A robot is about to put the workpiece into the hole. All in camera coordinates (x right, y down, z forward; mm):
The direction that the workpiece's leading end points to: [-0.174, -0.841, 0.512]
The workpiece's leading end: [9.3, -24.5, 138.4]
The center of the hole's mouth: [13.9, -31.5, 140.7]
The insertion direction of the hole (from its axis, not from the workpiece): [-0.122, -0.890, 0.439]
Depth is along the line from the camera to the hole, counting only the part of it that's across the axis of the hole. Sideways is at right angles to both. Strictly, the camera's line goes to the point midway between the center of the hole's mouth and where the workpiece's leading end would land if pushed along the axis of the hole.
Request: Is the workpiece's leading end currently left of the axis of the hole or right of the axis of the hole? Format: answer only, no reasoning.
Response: left
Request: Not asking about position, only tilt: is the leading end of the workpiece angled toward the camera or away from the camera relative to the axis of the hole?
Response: away
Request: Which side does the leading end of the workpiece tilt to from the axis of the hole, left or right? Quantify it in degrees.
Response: left, 4°
